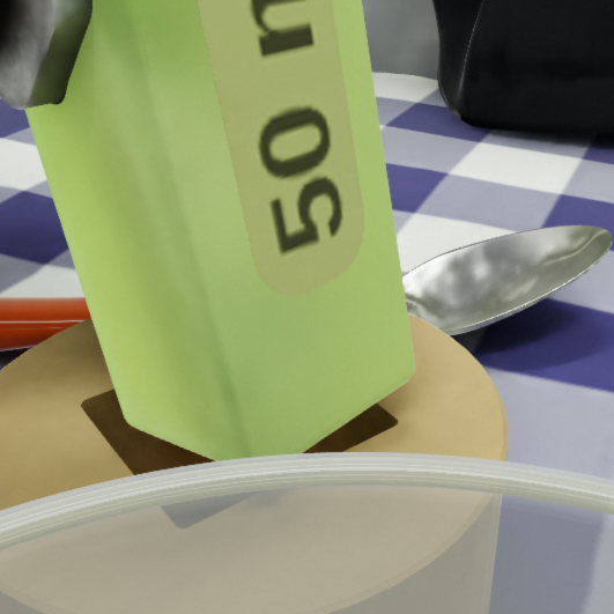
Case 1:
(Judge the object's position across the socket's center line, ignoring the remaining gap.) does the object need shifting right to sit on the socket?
no
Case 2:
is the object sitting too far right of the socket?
yes
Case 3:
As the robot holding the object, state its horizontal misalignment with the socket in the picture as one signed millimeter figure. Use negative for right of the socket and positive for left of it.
-5.6 mm
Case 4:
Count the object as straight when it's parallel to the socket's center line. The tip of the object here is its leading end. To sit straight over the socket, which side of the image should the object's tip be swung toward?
Left
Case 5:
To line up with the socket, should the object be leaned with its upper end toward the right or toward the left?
Its upper end should be leaned toward the right.
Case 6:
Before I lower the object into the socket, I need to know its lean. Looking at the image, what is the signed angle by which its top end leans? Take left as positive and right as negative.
7°
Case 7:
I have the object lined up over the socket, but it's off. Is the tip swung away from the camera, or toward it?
Toward the camera.
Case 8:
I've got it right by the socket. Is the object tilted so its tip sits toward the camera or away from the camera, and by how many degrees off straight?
Tip toward the camera, 9°
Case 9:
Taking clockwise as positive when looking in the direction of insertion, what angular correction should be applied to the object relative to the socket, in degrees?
11°
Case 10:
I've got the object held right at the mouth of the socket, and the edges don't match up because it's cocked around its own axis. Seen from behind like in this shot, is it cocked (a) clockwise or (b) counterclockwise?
b
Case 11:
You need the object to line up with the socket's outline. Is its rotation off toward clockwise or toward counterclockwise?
It's off toward counterclockwise.
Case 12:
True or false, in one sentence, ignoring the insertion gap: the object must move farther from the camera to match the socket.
True, it must move farther from the camera.
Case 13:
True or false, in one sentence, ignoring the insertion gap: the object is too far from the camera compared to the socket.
False, it is not too far from the camera.
